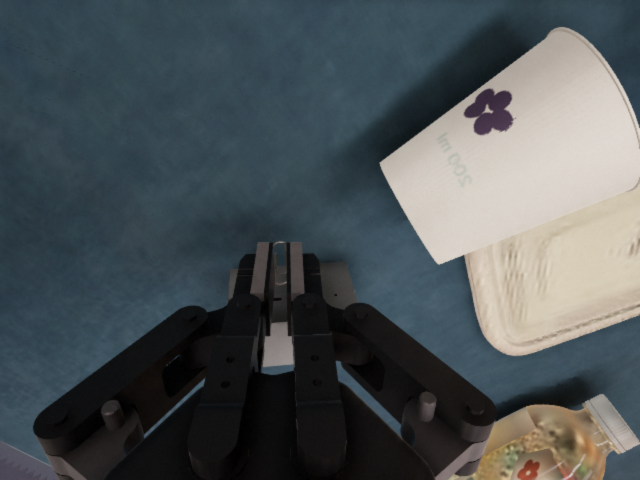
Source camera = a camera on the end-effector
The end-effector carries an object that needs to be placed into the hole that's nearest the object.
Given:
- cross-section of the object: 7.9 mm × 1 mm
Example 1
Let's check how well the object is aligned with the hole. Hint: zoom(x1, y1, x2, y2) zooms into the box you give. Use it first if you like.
zoom(230, 230, 350, 350)
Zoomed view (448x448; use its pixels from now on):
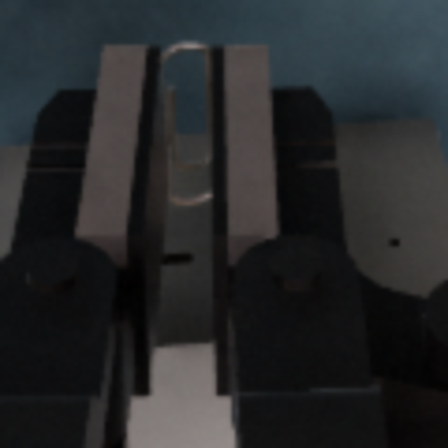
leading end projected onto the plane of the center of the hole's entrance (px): [198, 260]
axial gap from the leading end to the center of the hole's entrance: 9.7 mm
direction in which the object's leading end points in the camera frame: [-0.03, 0.71, 0.71]
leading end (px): [195, 202]
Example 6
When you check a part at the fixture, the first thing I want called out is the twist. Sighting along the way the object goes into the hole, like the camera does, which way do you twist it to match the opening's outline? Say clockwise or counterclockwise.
clockwise
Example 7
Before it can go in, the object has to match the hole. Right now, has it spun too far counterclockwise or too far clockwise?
counterclockwise
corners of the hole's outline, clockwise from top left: [124, 257], [193, 252], [194, 262], [125, 267]
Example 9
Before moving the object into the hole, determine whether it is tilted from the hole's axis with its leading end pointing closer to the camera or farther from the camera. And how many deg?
10.9 degrees farther
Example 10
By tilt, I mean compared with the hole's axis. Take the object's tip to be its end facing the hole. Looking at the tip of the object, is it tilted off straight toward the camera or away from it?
Away
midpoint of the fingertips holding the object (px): [187, 144]
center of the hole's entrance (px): [159, 260]
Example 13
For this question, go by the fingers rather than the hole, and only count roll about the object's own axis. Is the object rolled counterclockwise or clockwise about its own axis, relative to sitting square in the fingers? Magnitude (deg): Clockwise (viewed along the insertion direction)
15.6 degrees counterclockwise
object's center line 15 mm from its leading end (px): [191, 122]
